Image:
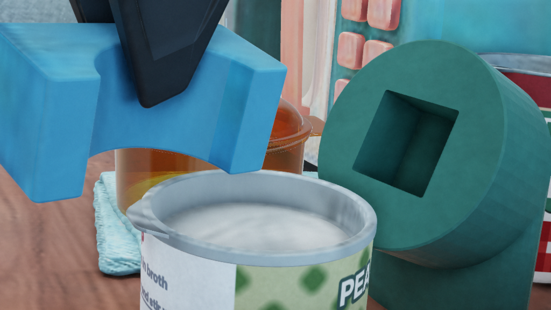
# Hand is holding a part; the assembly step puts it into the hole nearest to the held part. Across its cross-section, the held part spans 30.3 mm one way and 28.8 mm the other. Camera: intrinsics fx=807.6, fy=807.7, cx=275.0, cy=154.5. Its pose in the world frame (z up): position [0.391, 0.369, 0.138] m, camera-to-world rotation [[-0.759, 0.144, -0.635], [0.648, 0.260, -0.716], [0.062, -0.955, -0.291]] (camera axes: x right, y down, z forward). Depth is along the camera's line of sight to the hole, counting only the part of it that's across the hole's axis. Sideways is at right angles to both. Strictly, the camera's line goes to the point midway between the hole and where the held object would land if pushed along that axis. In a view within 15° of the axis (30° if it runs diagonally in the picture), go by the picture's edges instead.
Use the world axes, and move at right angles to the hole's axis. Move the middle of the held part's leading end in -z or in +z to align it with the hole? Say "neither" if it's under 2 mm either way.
+z

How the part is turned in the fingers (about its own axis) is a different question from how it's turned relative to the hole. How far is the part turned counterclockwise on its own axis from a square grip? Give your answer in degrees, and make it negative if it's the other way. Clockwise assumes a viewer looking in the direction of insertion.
-12

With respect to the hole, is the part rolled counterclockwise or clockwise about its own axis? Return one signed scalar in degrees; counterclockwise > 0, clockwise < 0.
-12

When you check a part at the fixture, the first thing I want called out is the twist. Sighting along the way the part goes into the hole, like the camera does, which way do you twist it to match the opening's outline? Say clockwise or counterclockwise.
counterclockwise

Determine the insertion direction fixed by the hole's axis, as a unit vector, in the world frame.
[-0.90, 0.00, -0.43]

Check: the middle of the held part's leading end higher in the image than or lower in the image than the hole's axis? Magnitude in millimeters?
lower, 9.6 mm

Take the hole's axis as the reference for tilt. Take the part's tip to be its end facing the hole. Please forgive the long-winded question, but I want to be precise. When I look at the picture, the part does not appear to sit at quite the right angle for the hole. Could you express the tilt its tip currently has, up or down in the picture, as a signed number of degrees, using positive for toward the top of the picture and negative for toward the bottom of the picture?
+23°

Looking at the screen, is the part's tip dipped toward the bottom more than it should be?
No

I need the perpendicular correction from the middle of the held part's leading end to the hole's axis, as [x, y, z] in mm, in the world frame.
[-4.2, -0.2, 8.7]
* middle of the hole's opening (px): [403, 141]
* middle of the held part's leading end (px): [241, 95]
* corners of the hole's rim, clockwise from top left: [385, 89], [459, 110], [422, 198], [351, 169]
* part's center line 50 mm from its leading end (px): [65, 107]
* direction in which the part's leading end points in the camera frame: [0.76, -0.10, 0.65]
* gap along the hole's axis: 70.6 mm
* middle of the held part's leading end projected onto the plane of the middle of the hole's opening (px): [392, 169]
